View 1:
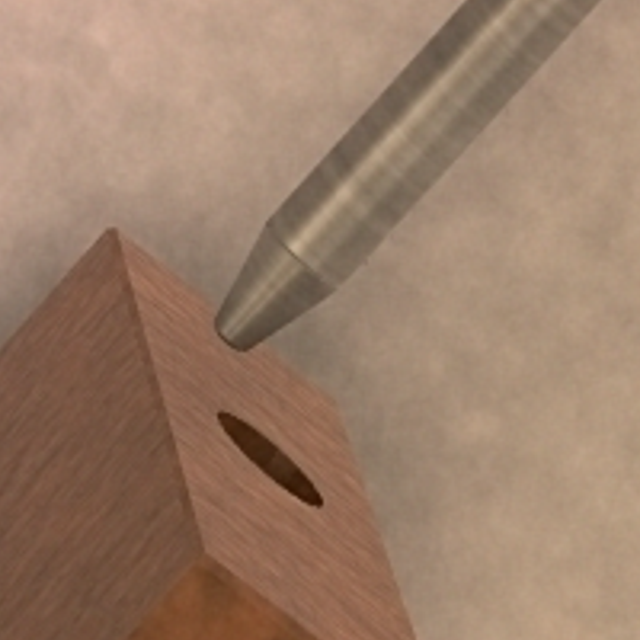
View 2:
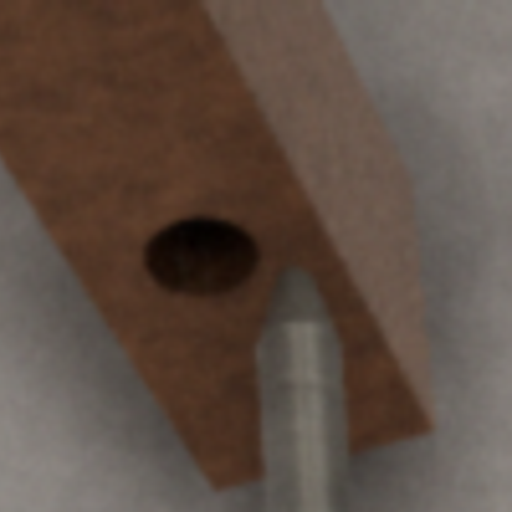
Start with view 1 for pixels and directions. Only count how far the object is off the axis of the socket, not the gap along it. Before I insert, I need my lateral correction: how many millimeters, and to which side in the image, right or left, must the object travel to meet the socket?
6.7 mm, right
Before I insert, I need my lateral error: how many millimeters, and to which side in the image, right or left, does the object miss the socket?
6.7 mm, left
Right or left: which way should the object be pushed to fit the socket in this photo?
It should be pushed to the right.
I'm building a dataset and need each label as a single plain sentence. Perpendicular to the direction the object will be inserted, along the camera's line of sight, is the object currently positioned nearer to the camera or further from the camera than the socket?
It is positioned nearer to the camera.
